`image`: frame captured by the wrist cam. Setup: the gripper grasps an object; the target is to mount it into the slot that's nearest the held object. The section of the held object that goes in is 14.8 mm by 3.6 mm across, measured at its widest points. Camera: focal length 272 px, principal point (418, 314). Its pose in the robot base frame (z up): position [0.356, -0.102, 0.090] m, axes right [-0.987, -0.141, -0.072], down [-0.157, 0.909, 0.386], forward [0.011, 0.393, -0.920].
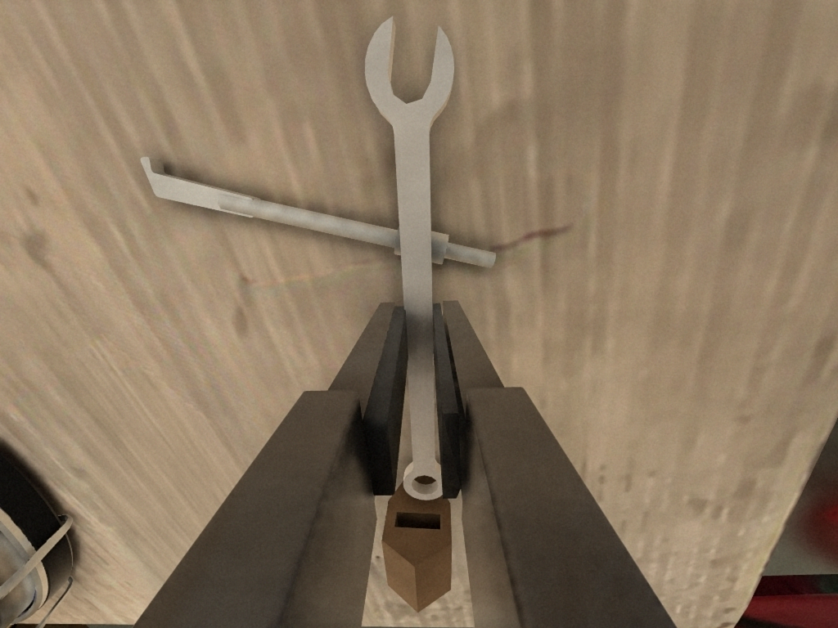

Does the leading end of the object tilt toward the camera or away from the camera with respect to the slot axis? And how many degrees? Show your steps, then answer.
Leading end at (425, 495)
50 mm back along its center line: (420, 374)
If it were straight, that would be at (421, 377)
The difference has a component of 3.1 px away from the camera
At about 2.08 px/mm, that's 3.1 / 2.08 = 1.5 mm
Its back end leans asin(1.5 / 50) = 2° that way, so its leading end points toward the camera
Final answer: toward, 2°
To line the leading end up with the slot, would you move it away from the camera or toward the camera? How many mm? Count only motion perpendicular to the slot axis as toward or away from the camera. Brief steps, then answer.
Leading end at (425, 495), slot at (417, 520)
Gap along the axis ≈ 10.9 mm
Pushed straight in, it lands at (426, 514)
Its miss has a component of 5.3 px away from the camera
Scale that way ≈ 2.93 px/mm
Offset = 5.3 / 2.93 = 1.8 mm
Final answer: toward, 1.8 mm
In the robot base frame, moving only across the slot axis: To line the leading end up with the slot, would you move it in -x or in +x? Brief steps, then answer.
Move right ≈ -3.3 mm, along [-0.98, -0.17, -0.11]
Move away from the camera ≈ -1.8 mm, along [0.11, 0.02, -0.99]
x: -3.3 × -0.98 + -1.8 × 0.11 = 3.0 mm
Final answer: +x
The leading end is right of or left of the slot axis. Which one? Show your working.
Leading end at (425, 495), slot at (417, 520)
Gap along the axis ≈ 10.9 mm
Pushed straight in, it lands at (426, 514)
Its miss has a component of 8.9 px right
Scale that way ≈ 2.73 px/mm
Offset = 8.9 / 2.73 = 3.3 mm
Final answer: right
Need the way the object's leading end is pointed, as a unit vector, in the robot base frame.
[-0.18, 0.98, 0.03]
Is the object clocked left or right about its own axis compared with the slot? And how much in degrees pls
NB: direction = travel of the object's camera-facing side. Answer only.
right, 1°
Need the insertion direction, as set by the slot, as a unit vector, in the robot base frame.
[-0.18, 0.98, 0.00]
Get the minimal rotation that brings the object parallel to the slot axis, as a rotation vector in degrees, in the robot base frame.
[-2, 0, 0]
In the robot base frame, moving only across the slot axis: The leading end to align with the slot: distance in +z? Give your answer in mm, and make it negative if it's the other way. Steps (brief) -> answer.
Move right ≈ -3.3 mm, along [-0.98, -0.17, -0.11]
Move away from the camera ≈ -1.8 mm, along [0.11, 0.02, -0.99]
z: -3.3 × -0.11 + -1.8 × -0.99 = 2.1 mm
Final answer: 2.1
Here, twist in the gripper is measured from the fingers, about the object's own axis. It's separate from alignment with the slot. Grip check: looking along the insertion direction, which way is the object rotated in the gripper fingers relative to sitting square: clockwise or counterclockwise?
Clockwise
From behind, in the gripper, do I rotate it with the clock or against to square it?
against
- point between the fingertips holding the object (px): (419, 328)
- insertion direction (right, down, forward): [0.03, 0.92, 0.38]
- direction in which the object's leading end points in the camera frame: [0.04, 0.93, 0.36]
